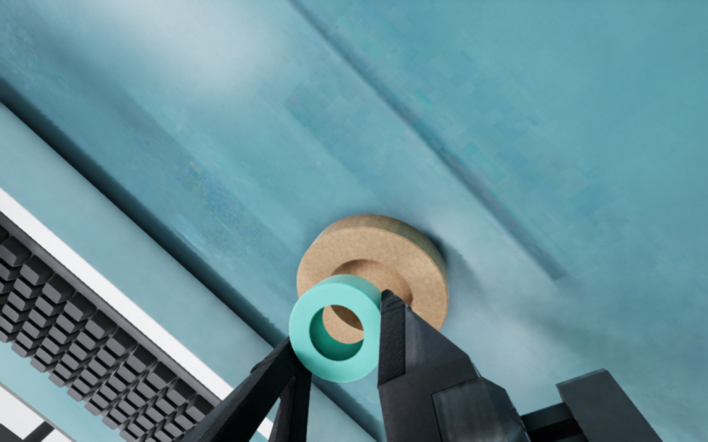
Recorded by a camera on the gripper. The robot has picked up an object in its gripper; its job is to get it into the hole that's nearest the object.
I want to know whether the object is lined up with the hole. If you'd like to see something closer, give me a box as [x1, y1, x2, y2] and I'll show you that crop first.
[270, 230, 440, 400]
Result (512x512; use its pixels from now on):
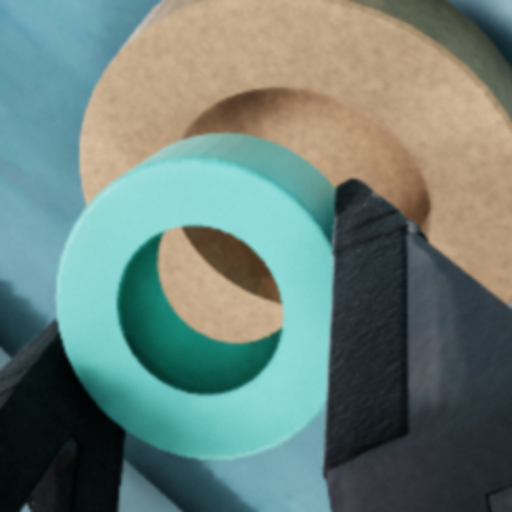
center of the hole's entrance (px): [296, 203]
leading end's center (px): [231, 267]
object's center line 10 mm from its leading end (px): [214, 288]
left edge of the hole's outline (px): [173, 155]
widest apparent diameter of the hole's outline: 268 px
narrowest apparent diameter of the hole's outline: 212 px
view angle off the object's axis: 22°
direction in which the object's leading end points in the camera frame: [0.22, -0.04, 0.98]
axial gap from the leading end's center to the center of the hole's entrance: 21.4 mm
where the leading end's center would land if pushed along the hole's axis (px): [262, 188]
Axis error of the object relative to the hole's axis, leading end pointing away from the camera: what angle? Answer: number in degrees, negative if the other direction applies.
21
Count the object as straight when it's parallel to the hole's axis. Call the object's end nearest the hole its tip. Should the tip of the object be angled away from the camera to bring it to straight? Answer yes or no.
no
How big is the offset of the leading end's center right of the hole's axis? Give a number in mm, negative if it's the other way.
-6.4
